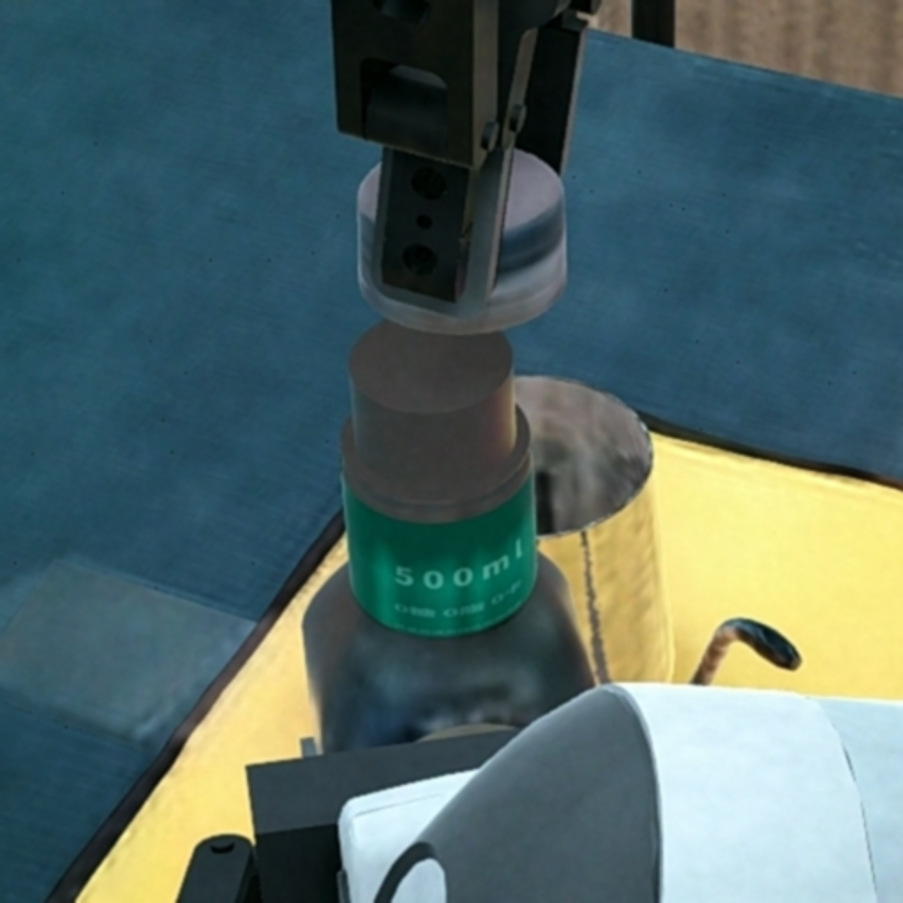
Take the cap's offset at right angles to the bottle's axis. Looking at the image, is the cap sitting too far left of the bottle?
No
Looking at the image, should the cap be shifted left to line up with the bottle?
Yes
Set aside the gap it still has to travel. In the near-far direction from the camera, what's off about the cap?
It's too far from the camera.
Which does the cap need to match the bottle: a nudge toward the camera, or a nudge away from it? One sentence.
It needs a nudge toward the camera.
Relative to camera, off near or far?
Far
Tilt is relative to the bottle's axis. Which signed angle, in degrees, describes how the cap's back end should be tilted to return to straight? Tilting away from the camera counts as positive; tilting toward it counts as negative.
-6°
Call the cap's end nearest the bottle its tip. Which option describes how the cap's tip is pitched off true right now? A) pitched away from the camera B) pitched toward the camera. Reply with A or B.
B
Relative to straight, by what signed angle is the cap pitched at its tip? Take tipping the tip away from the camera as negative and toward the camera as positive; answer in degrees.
+6°
